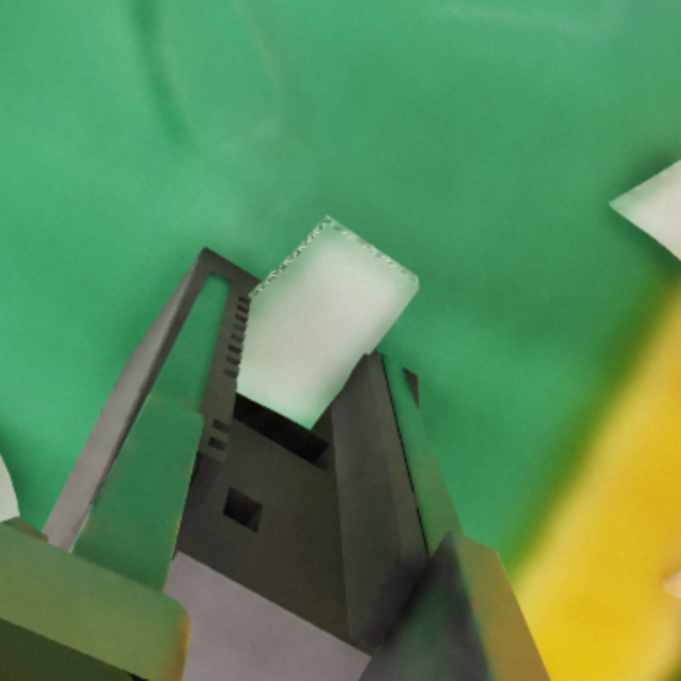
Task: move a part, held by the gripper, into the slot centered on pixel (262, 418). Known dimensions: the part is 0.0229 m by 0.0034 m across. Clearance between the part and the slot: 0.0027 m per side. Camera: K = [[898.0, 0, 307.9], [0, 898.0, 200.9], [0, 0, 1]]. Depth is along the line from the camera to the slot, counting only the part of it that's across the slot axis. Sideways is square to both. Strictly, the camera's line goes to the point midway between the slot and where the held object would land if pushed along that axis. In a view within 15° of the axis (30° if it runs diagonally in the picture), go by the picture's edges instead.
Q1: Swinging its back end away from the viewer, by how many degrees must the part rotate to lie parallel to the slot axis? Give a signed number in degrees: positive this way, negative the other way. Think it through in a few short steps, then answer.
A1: Leading end at (252, 393)
30 mm back along its center line: (360, 271)
If it were straight, that would be at (353, 261)
The difference has a component of 3.7 px toward the viewer
At about 2.6 px/mm, that's 3.7 / 2.6 = 1.4 mm
Its back end leans asin(1.4 / 30) = 3° that way, so its leading end points away from the viewer
=> +3
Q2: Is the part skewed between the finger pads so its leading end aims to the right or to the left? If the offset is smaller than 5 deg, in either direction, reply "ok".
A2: left
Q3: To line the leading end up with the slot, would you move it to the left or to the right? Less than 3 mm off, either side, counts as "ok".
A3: right
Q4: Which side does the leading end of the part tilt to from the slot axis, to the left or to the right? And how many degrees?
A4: 3 deg left
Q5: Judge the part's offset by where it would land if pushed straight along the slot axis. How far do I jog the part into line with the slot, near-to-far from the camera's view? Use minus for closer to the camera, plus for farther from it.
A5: +10.4 mm
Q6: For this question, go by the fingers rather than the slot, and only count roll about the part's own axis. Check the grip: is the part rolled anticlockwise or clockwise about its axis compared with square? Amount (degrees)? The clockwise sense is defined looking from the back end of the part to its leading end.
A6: 7 deg anticlockwise
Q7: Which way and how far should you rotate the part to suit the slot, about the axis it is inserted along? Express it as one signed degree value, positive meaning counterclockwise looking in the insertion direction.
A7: -7°
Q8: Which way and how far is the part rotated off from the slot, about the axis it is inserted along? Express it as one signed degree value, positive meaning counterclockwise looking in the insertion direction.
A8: +7°
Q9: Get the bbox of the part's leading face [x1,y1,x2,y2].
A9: [191, 356, 309, 430]
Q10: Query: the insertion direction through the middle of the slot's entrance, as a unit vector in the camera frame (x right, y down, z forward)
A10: [-0.54, 0.76, 0.37]
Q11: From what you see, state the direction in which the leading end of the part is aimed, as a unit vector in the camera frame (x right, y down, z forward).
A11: [-0.57, 0.71, 0.42]
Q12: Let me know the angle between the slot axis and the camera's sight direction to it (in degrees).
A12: 56
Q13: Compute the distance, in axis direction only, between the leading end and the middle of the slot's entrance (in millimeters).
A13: 9.5
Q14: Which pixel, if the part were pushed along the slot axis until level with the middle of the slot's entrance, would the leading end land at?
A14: (223, 431)
